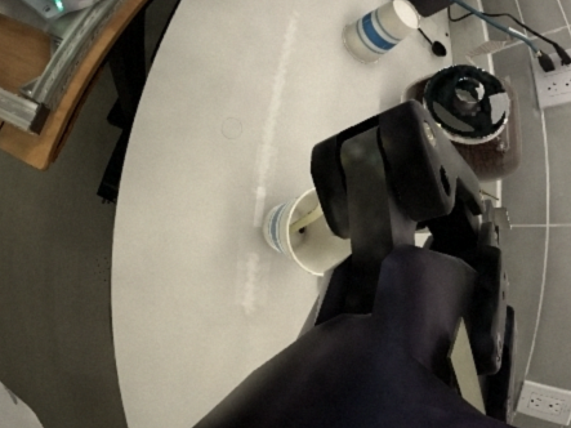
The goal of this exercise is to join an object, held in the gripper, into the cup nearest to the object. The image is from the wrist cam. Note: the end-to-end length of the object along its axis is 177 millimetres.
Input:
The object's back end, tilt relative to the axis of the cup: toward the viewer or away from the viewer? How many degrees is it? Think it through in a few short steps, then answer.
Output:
Leading end at [328, 230]
50 mm back along its center line: [359, 228]
If it were straight, that would be at [360, 231]
The difference has a component of 0.7 px toward the viewer
At about 0.98 px/mm, that's 0.7 / 0.98 = 0.7 mm
Its back end leans asin(0.7 / 50) = 1° that way, so its leading end points away from the viewer
Final answer: 1° toward
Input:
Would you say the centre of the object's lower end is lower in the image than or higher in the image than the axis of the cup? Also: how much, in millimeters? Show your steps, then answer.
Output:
Leading end at [328, 230], cup at [328, 231]
Gap along the axis ≈ 1.2 mm
Pushed straight in, it lands at [327, 230]
Its miss has a component of 0.9 px toward the top of the picture
Scale that way ≈ 1.04 px/mm
Offset = 0.9 / 1.04 = 0.9 mm
Final answer: 0.9 mm higher
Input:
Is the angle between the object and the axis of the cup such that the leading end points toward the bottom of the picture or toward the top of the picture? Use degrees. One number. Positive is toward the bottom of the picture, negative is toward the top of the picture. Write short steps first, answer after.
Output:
Leading end at [328, 230]
50 mm back along its center line: [359, 228]
If it were straight, that would be at [360, 231]
The difference has a component of 3.4 px toward the top of the picture
At about 1.23 px/mm, that's 3.4 / 1.23 = 2.8 mm
Its back end leans asin(2.8 / 50) = 3° that way, so its leading end points toward the bottom of the picture
Final answer: 3
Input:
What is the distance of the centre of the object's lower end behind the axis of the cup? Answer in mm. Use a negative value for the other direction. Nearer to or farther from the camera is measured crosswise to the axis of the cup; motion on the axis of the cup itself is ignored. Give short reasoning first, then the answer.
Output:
Leading end at [328, 230], cup at [328, 231]
Gap along the axis ≈ 1.2 mm
Pushed straight in, it lands at [327, 230]
Its miss has a component of 0.9 px toward the viewer
Scale that way ≈ 0.89 px/mm
Offset = 0.9 / 0.89 = 1.0 mm
Final answer: -1.0
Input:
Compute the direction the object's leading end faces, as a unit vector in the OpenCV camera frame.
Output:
[-0.56, 0.10, 0.82]
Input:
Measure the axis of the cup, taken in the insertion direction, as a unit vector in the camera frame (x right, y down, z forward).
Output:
[-0.57, 0.04, 0.82]
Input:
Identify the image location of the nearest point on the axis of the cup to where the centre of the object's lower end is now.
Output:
[329, 231]
